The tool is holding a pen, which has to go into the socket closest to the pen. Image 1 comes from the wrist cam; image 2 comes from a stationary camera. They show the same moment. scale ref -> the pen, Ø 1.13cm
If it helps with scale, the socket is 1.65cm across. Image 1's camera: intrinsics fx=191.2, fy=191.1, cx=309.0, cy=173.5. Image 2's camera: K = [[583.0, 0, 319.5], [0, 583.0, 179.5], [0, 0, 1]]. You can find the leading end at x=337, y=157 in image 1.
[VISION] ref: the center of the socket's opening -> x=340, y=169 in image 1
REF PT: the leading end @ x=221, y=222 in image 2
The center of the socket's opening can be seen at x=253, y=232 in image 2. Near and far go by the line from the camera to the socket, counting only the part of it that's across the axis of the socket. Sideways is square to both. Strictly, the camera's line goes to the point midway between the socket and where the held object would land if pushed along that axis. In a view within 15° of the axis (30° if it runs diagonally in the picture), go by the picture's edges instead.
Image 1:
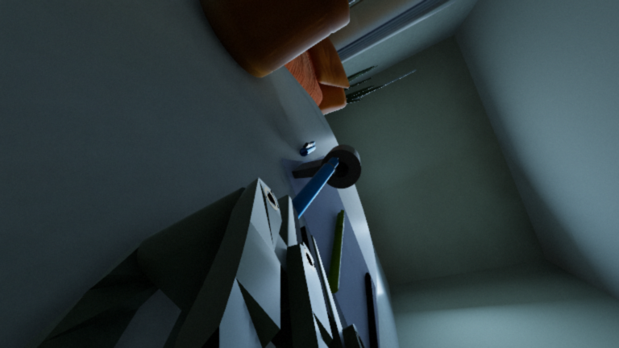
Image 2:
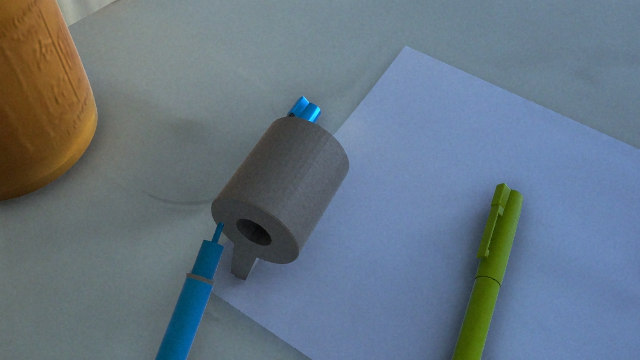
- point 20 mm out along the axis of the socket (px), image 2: x=227, y=271
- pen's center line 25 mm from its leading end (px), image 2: x=199, y=281
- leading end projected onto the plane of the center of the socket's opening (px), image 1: x=337, y=157
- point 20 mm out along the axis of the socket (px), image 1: x=338, y=174
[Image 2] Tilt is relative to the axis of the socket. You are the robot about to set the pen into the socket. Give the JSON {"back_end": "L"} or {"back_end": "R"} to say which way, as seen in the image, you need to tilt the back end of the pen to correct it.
{"back_end": "L"}
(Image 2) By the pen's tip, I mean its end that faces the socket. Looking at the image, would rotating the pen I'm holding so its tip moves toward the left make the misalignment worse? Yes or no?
Yes
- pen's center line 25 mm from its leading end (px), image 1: x=328, y=169
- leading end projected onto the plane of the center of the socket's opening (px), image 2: x=225, y=216
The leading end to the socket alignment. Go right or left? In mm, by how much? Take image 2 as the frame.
12.8 mm right
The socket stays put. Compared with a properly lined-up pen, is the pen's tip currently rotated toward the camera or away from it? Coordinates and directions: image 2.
The tip is rotated 15° toward the camera.
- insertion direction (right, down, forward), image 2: [0.44, -0.70, 0.55]
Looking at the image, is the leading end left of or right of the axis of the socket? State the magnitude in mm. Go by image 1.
3.2 mm left
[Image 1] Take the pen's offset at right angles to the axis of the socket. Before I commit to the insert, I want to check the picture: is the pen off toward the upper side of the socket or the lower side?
It's off toward the upper side in the picture.
